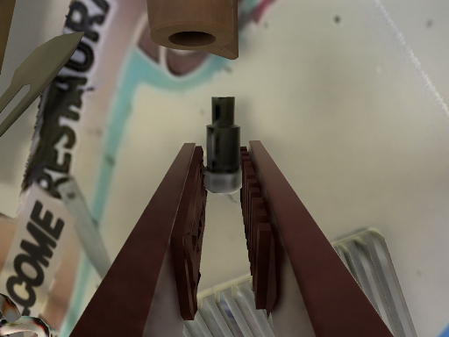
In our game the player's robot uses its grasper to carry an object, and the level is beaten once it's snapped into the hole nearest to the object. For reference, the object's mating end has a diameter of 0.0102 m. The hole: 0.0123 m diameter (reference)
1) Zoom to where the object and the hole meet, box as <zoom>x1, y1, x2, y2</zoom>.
<zoom>100, 0, 340, 240</zoom>
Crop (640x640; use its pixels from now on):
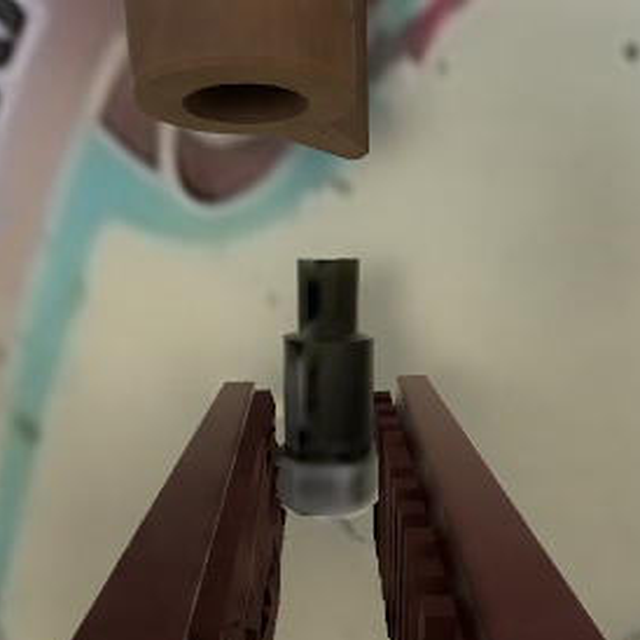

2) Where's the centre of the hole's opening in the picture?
(246, 105)

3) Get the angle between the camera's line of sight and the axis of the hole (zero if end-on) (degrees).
74 degrees

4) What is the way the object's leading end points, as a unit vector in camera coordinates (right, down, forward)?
[0.00, -0.95, -0.32]

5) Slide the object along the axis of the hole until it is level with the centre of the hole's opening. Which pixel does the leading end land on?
(323, 108)

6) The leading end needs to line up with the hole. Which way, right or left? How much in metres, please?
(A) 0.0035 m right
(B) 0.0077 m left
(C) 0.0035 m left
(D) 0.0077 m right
B

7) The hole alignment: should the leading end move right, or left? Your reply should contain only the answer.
left

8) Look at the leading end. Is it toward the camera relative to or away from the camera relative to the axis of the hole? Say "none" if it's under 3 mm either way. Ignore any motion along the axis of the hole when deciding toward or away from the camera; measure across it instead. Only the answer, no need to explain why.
none

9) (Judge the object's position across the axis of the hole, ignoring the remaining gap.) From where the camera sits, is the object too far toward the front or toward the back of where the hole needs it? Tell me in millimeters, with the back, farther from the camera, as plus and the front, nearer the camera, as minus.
+1.4 mm

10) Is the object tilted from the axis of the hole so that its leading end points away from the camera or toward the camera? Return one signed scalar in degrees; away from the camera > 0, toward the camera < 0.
-6

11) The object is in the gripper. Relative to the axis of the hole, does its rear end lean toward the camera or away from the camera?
away

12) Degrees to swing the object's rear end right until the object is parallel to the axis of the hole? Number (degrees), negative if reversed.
1

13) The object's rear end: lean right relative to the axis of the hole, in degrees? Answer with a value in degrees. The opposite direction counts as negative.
-1

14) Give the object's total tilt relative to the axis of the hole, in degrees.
6 degrees
